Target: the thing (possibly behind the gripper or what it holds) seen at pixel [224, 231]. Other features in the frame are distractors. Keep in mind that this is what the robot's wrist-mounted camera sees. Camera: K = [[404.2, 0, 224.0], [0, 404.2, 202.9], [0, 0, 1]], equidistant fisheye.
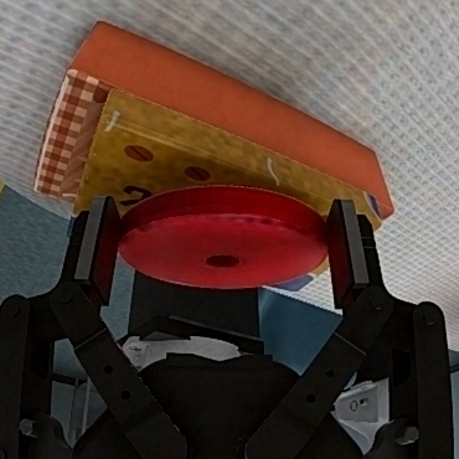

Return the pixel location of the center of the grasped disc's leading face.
(223, 234)
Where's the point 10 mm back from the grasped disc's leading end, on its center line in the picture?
(222, 255)
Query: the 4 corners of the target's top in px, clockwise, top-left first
(100, 118), (392, 220), (295, 294), (66, 239)
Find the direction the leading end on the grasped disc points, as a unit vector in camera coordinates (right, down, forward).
[0.02, -0.89, 0.46]
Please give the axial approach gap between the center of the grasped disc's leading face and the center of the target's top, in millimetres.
14.4
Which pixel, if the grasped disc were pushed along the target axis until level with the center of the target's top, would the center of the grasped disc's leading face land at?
(223, 209)
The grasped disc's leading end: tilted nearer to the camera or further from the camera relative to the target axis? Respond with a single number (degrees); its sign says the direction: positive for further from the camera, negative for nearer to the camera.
-11
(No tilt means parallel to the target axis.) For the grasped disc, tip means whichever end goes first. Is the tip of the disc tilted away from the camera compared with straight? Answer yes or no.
no
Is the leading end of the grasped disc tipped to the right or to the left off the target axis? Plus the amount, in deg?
1 degree right
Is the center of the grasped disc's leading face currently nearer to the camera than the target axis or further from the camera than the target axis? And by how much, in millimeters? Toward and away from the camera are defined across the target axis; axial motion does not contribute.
18.2 mm nearer
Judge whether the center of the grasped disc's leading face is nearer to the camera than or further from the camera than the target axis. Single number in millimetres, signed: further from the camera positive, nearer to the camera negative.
-18.2
